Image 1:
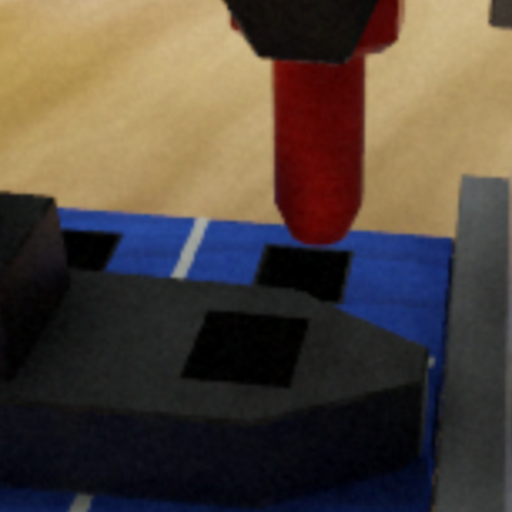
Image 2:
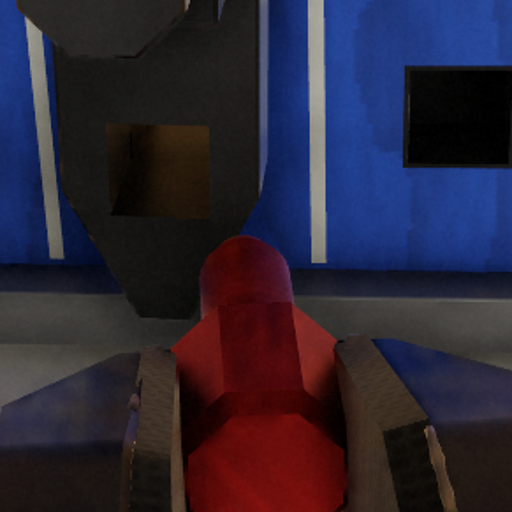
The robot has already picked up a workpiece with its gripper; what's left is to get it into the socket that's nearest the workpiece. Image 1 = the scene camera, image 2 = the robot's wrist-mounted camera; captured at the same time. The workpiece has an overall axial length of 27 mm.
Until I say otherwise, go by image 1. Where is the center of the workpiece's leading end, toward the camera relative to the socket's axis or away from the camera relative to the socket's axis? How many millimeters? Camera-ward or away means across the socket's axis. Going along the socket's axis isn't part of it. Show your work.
Image 1: leading end at [319, 235], socket at [247, 347]
Image 2: leading end at [242, 259], socket at [158, 171]
Let g be the gap along the axis, d the offset away from image 1's camera, and s the offset to the right in image 1
s ≈ 5.4 mm
In image 1 it looks 7.8 mm out along the axis: 0.76 g + 0.65 d - 0.03 s = 7.8
In image 2 it looks 7.7 mm across the axis (right is positive): 0.86 d + 0.51 s = 7.7
Solving: g = 5.6 mm, d = 5.8 mm
Final answer: away, 5.8 mm

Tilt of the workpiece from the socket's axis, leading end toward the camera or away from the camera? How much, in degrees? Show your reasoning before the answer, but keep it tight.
If it were straight, the workpiece would be seen about 55° from end-on
It's seen about 63° from end-on
Its back end leans 63 - 55 = 8° away from the camera, so its leading end points toward the camera
Final answer: toward, 8°
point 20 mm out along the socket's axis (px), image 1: [231, 101]
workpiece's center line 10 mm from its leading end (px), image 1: [319, 108]
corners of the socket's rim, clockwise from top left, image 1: [207, 309], [310, 318], [289, 388], [178, 378]
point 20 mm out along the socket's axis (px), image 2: [115, 309]
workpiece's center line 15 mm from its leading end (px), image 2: [254, 370]
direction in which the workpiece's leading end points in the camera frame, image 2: [-0.01, -0.50, 0.87]
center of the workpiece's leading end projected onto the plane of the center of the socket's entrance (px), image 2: [249, 223]
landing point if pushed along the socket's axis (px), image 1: [319, 294]

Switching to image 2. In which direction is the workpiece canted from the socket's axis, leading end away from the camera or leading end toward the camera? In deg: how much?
away, 3°
